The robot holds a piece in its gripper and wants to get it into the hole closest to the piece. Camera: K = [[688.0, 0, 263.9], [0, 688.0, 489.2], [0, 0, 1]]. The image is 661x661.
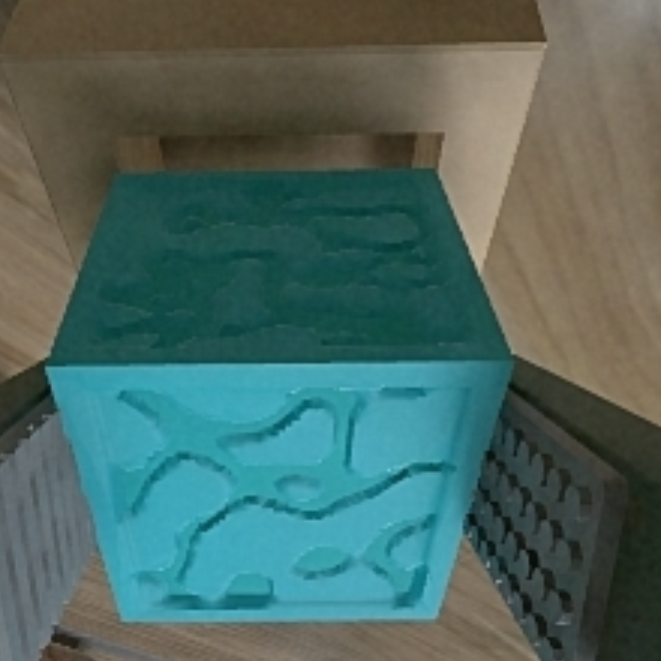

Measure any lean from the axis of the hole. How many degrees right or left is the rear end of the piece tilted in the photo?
3° right.
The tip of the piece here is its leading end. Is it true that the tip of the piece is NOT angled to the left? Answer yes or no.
no
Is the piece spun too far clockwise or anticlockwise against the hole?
clockwise
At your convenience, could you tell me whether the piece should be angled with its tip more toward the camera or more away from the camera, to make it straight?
Toward
